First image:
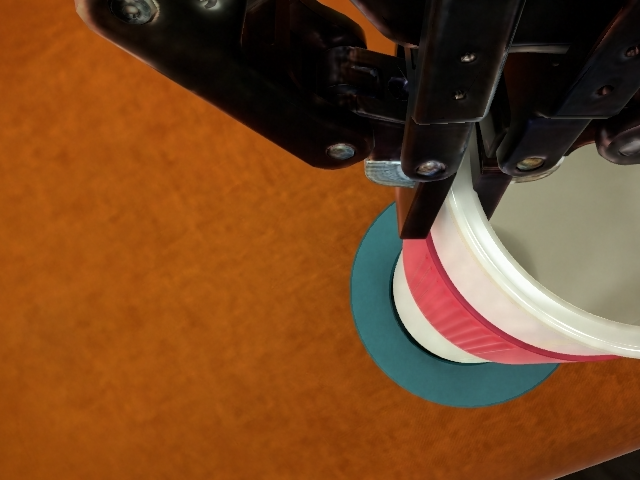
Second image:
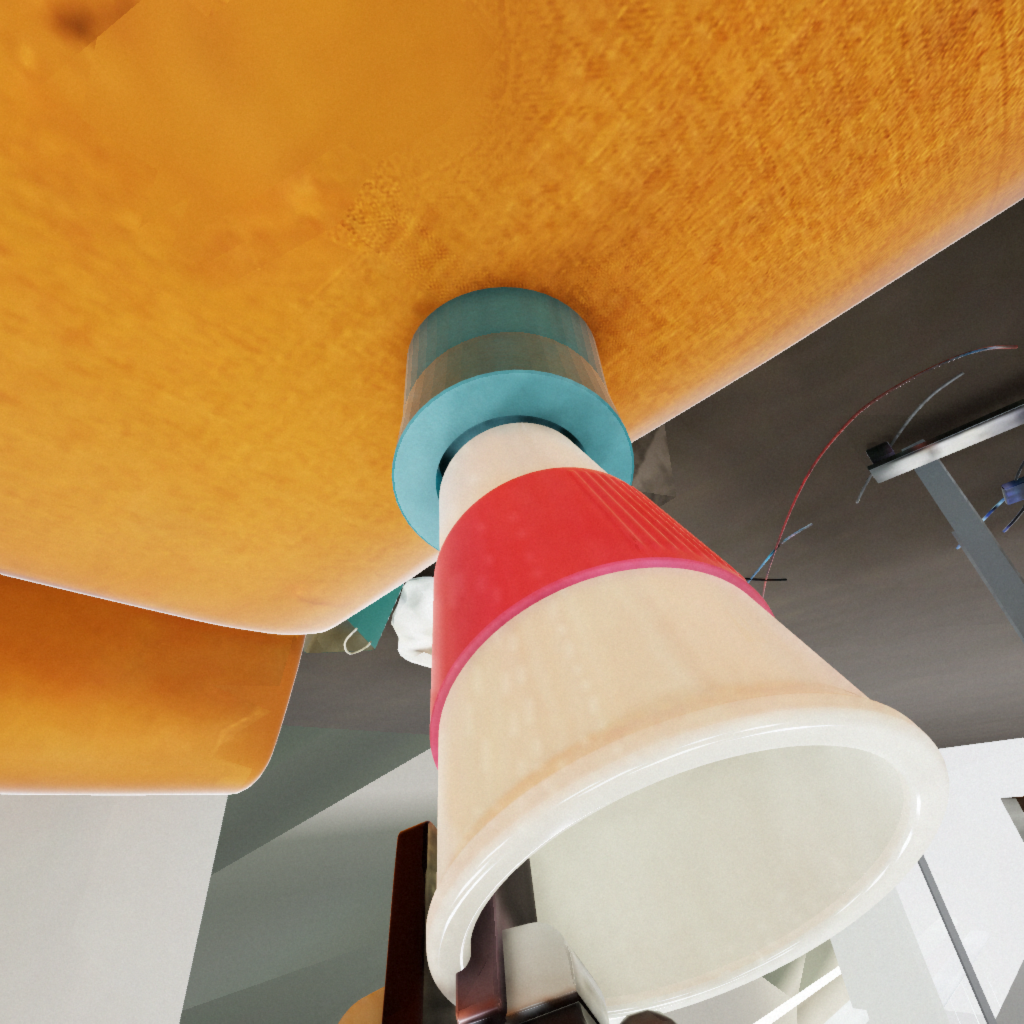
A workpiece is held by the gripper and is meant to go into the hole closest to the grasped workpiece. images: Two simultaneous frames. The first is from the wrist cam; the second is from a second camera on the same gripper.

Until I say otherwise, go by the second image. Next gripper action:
Tilt the workpiece's back end 8 degrees left and 10 degrees to the far side, pivoting on its leading end. Then slide it straight in.
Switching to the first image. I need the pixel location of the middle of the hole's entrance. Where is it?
(463, 290)
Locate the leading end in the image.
(465, 289)
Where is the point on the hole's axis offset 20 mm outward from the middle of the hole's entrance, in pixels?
(466, 287)
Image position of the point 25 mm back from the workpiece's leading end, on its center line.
(479, 278)
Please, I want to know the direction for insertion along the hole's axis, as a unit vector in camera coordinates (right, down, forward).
[0.15, 0.13, 0.98]
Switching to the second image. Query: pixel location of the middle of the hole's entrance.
(514, 485)
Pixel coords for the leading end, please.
(516, 496)
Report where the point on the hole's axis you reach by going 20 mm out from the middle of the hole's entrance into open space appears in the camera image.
(517, 513)
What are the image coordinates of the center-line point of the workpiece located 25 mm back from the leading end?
(528, 523)
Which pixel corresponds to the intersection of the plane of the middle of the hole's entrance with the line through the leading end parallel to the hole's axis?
(515, 485)
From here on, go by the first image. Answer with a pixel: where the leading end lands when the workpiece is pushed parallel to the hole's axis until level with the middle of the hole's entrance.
(464, 290)
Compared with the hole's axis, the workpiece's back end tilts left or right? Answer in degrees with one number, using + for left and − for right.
-10
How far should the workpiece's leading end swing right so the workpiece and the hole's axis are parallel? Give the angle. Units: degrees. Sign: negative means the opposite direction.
10
